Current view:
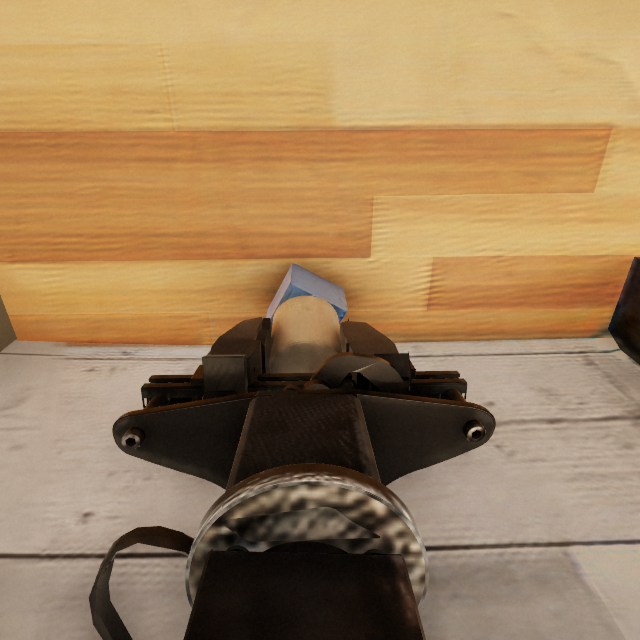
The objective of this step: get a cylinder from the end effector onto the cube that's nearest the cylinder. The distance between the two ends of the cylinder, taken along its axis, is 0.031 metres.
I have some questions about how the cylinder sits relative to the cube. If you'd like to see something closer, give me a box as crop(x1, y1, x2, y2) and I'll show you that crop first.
crop(210, 220, 410, 420)
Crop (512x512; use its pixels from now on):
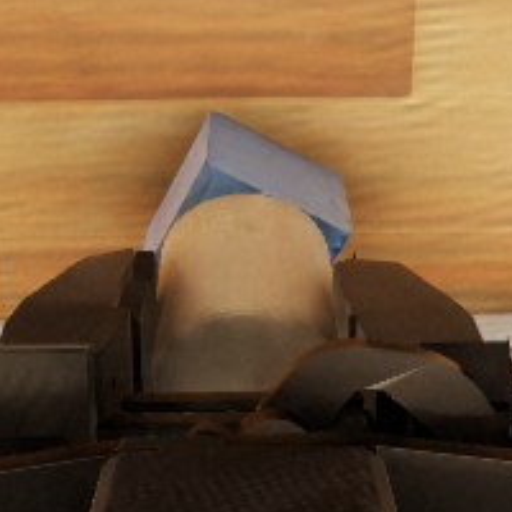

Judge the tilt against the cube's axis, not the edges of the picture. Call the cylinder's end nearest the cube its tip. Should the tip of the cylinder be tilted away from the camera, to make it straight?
Yes

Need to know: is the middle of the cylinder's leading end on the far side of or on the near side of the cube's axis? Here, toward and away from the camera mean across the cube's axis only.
Near side

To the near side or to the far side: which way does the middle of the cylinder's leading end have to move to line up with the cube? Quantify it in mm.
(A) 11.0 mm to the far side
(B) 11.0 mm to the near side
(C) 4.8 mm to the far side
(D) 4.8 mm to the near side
C

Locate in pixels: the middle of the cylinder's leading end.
(245,258)

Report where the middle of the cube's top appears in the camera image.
(244,264)

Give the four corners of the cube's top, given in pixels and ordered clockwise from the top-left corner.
(207,163), (354,234), (277,356), (136,293)

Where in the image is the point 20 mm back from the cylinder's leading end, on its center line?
(246,336)

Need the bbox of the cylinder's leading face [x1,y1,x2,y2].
[161, 190, 328, 321]

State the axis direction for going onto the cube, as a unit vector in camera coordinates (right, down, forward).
[-0.03, -0.45, 0.89]

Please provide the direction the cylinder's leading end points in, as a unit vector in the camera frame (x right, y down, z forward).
[-0.03, -0.61, 0.79]

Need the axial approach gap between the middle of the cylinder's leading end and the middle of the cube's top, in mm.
7.1 mm

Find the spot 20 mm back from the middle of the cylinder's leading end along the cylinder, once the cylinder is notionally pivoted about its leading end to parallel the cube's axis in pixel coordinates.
(244,317)

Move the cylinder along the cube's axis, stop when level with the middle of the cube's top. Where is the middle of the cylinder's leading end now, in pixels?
(245,240)
